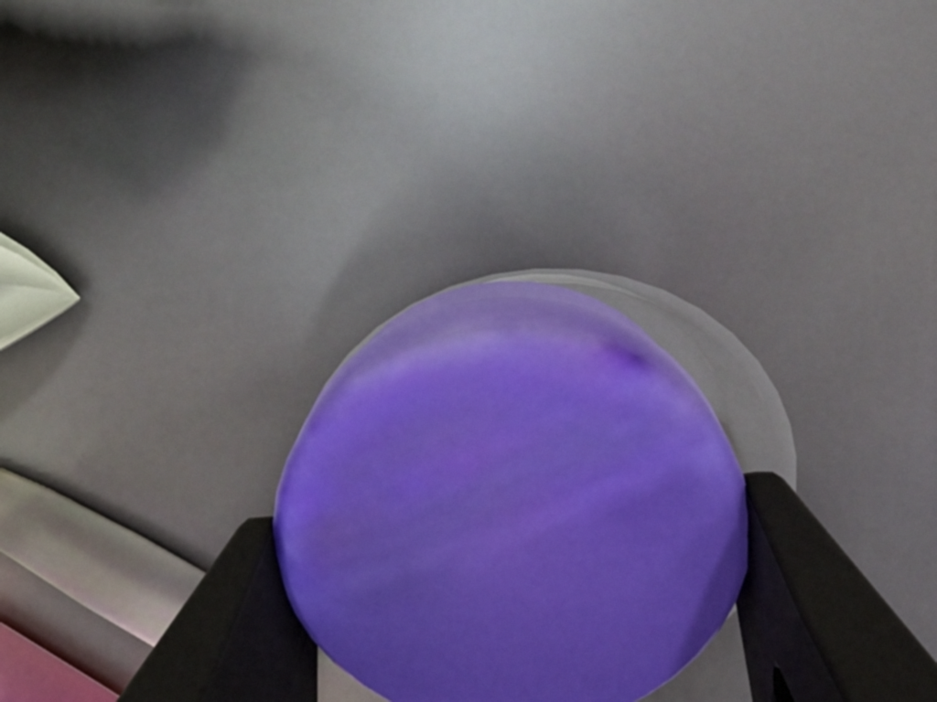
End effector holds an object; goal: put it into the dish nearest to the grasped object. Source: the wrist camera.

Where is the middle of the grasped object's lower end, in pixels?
(509, 453)
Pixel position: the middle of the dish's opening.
(544, 502)
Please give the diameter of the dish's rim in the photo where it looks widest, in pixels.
471 px
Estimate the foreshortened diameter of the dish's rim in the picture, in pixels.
391 px
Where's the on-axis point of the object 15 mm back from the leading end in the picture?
(508, 532)
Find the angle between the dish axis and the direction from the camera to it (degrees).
35°
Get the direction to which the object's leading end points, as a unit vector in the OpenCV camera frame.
[0.05, -0.36, 0.93]
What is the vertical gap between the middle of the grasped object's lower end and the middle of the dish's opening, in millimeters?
11 mm
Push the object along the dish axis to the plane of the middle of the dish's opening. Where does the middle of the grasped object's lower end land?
(506, 401)
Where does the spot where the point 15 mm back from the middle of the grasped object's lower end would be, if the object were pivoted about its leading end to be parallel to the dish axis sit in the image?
(515, 542)
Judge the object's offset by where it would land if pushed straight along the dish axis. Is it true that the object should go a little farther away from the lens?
Yes
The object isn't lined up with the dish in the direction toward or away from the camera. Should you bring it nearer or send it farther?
Farther
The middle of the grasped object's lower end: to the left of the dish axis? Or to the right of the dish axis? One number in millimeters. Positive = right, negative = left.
-3
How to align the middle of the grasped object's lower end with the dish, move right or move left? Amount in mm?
right, 3 mm
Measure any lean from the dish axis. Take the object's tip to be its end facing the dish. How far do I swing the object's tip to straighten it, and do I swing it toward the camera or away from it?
4°, toward the camera
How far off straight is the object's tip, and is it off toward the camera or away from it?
4°, away from the camera
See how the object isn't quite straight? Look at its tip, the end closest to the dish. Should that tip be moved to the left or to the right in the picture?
Left
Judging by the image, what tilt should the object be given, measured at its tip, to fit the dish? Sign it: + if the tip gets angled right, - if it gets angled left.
-2°
